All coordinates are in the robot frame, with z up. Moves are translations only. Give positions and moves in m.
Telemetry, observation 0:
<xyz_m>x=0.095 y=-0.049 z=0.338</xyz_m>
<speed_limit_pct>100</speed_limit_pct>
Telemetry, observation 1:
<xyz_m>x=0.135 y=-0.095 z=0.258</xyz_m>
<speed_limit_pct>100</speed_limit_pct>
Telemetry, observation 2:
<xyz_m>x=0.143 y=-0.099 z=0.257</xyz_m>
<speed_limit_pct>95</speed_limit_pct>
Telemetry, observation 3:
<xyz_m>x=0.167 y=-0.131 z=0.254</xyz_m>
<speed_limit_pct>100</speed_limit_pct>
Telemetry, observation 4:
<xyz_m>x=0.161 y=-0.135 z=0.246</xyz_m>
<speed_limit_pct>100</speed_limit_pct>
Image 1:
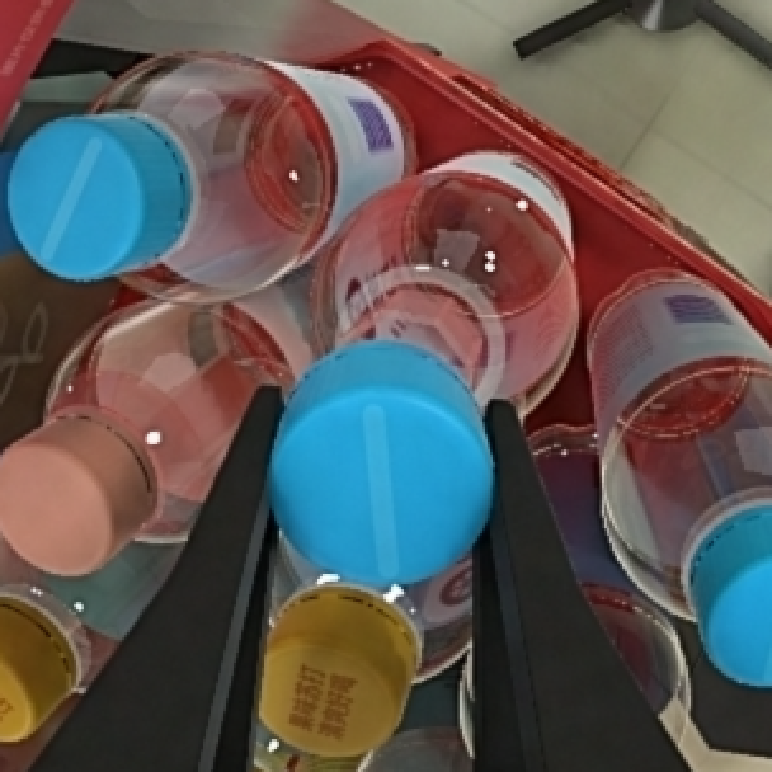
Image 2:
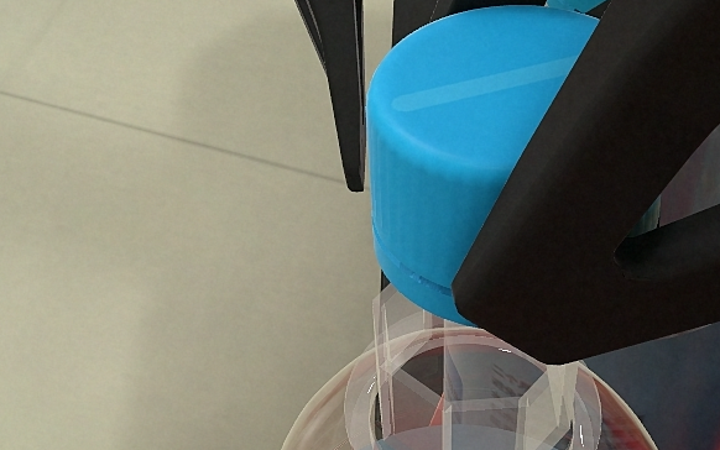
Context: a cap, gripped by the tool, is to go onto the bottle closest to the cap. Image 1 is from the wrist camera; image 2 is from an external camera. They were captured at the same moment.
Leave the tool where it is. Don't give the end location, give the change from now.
x=0.000 y=0.000 z=0.000
